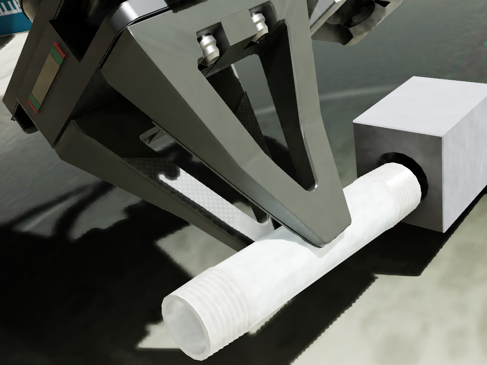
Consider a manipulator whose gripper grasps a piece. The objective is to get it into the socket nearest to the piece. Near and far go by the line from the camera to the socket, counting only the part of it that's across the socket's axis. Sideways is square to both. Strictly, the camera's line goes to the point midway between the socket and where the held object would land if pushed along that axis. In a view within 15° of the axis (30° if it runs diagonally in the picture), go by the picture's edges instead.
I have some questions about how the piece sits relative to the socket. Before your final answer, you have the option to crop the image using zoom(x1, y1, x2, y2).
zoom(260, 120, 460, 320)
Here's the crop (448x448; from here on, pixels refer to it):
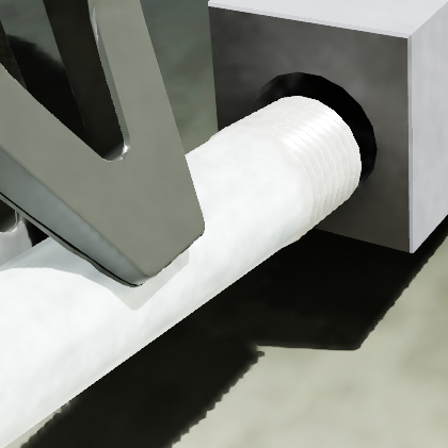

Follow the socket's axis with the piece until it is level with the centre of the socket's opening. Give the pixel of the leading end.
[316, 144]

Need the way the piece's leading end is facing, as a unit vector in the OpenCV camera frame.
[0.70, -0.36, 0.62]

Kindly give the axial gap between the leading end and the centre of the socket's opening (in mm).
2.8

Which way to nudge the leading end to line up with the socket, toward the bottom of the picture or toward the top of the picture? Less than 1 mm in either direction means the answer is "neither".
up

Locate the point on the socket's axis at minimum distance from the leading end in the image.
[303, 143]

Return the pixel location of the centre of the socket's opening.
[312, 135]

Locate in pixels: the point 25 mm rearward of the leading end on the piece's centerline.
[213, 214]
